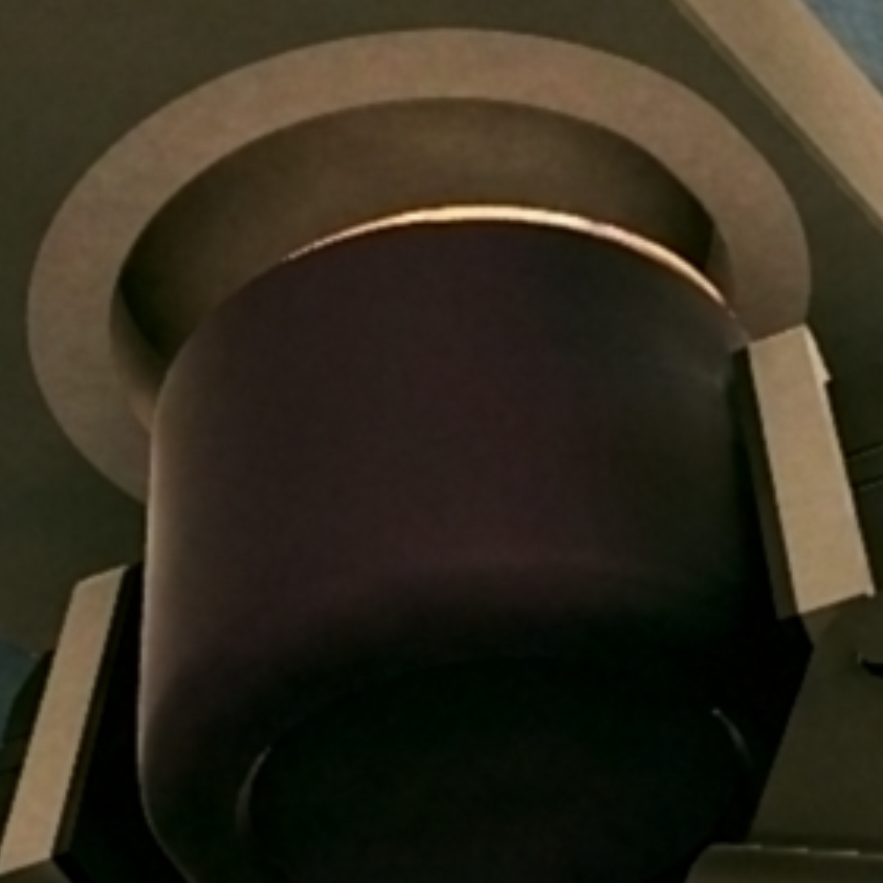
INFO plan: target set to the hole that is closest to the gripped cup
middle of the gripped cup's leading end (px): (468, 429)
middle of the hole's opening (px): (428, 335)
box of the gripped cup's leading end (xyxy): [164, 197, 759, 618]
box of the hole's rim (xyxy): [108, 97, 735, 525]
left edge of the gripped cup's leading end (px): (167, 459)
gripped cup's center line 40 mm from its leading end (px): (498, 785)
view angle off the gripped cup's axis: 46 deg
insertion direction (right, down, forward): [-0.13, -0.72, 0.69]
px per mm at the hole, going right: 10.3
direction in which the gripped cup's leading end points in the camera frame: [-0.10, -0.68, 0.73]
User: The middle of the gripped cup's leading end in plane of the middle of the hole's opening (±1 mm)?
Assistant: no
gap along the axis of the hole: 9 mm
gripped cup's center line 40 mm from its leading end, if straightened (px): (514, 800)
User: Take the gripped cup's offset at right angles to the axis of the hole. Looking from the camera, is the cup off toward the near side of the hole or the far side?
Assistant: Far side
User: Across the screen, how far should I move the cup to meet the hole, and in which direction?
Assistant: 3 mm to the left
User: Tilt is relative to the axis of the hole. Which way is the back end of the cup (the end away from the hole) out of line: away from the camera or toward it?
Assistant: Toward it
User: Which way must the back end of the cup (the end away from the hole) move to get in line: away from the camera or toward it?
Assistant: Away from the camera
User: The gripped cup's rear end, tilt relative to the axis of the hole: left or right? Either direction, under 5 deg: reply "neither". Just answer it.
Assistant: neither
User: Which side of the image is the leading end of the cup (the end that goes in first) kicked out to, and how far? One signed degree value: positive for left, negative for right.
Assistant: -2°
